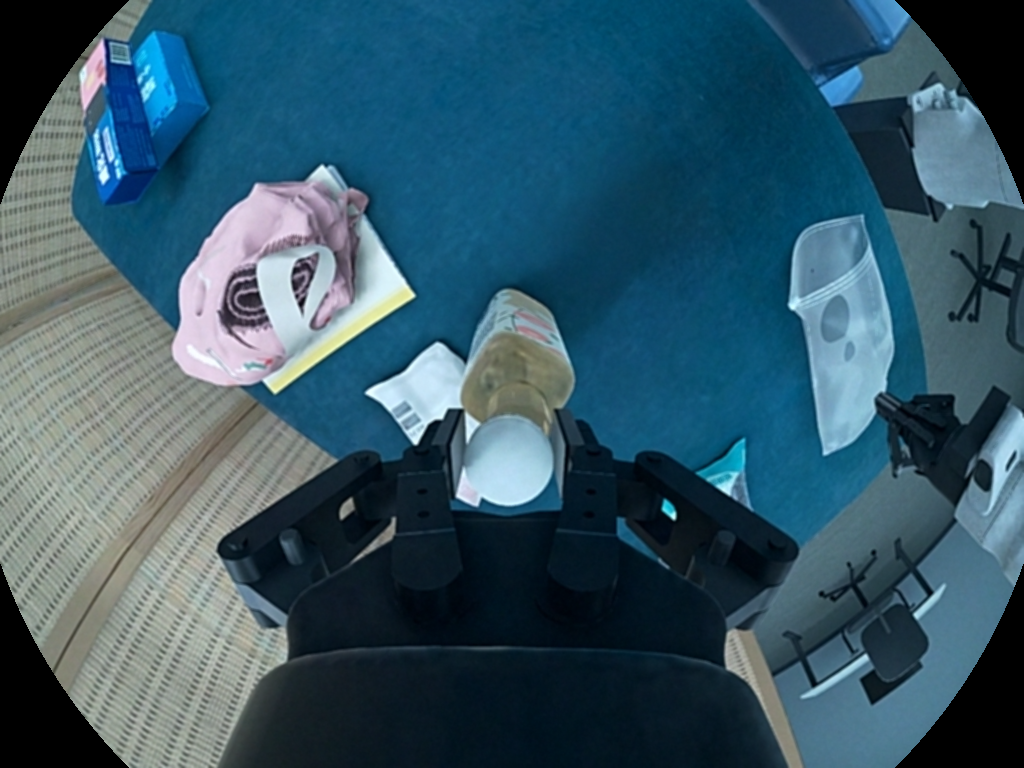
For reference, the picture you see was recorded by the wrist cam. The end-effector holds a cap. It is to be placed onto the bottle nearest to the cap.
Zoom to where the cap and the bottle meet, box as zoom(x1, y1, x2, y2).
zoom(420, 340, 580, 500)
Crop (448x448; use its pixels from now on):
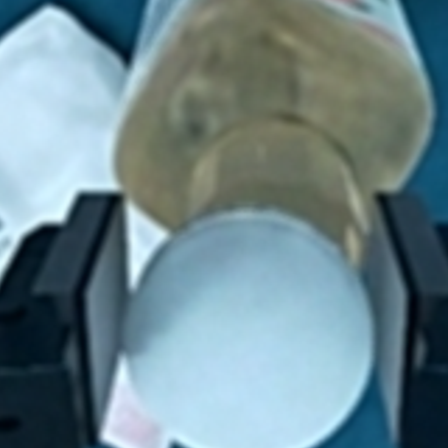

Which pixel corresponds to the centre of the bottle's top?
(275, 255)

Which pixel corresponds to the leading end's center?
(248, 324)

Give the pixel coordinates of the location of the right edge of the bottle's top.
(367, 253)

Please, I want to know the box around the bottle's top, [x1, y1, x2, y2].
[183, 174, 366, 328]

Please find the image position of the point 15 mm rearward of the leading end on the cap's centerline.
(248, 338)

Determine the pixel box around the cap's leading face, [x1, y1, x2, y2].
[129, 205, 367, 439]

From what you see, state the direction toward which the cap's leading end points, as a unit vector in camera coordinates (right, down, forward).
[0.00, 0.05, 1.00]

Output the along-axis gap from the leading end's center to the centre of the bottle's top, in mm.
19.3 mm

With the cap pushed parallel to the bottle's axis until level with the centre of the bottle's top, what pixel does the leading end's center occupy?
(248, 258)

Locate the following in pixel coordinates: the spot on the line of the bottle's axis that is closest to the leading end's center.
(277, 321)

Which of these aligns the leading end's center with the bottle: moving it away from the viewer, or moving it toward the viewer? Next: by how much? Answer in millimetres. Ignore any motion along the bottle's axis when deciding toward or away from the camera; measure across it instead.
Toward, 0.4 mm

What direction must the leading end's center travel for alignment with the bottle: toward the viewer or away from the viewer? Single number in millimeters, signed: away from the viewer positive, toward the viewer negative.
-0.4

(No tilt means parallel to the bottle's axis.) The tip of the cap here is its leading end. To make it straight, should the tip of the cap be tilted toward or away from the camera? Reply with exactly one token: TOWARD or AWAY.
TOWARD

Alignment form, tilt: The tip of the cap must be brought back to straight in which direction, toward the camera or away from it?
The tip must be brought back 29° toward the camera.

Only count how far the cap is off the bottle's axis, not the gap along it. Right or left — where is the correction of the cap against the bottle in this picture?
Right

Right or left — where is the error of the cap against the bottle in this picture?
Left
